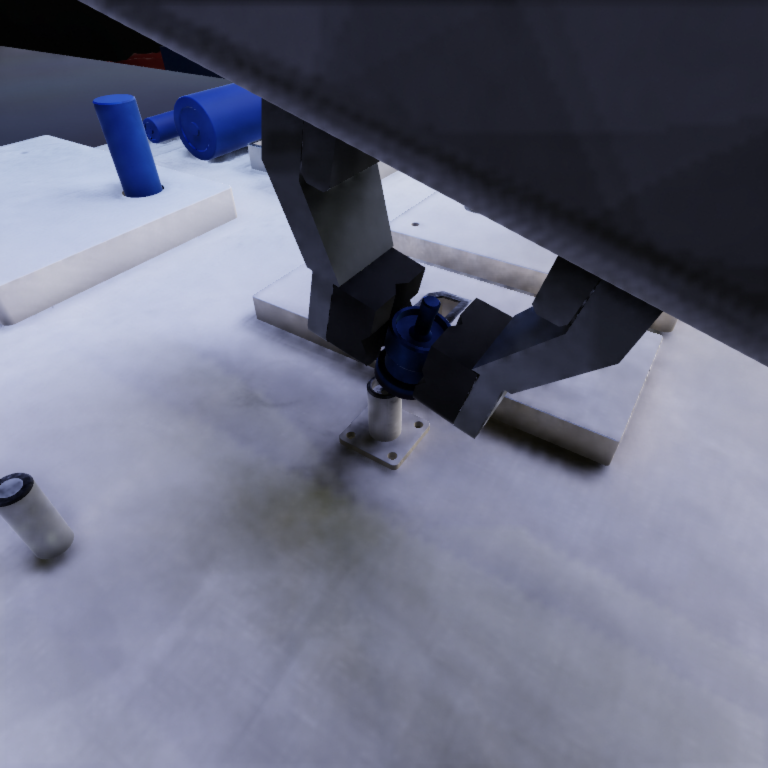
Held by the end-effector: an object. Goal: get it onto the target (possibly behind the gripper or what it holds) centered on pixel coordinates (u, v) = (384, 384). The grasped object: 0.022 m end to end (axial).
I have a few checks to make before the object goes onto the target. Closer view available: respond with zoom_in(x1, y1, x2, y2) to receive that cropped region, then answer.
zoom_in(300, 240, 510, 450)
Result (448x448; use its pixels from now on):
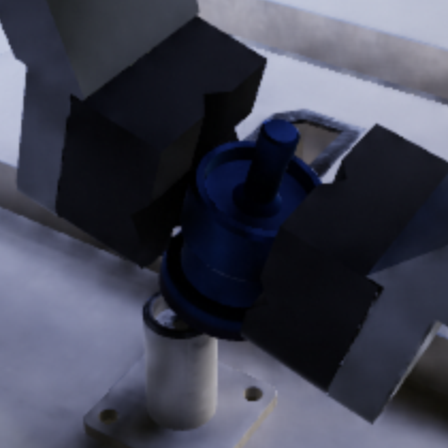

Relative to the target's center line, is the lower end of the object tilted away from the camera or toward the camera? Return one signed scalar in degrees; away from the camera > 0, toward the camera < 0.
+9

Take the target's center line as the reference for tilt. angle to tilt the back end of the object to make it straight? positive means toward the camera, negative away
-9°

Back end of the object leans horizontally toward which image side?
Right

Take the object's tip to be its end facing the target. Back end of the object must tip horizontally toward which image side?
Left

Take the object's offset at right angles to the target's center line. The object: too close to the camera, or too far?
Too close

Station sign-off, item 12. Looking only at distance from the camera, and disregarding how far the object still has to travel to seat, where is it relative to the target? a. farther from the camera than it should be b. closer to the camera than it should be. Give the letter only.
b

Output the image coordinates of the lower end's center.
(226, 288)

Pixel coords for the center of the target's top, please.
(180, 309)

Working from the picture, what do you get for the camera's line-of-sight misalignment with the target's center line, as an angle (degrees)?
48°

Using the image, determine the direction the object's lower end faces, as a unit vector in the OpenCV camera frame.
[-0.19, 0.62, 0.76]

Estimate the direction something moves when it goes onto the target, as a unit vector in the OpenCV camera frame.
[0.01, 0.75, 0.66]

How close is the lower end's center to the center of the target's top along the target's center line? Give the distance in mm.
6.4 mm

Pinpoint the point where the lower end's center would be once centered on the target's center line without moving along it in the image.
(180, 263)

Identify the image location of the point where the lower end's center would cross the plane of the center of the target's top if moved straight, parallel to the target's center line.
(224, 334)

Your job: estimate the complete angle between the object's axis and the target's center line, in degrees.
15°
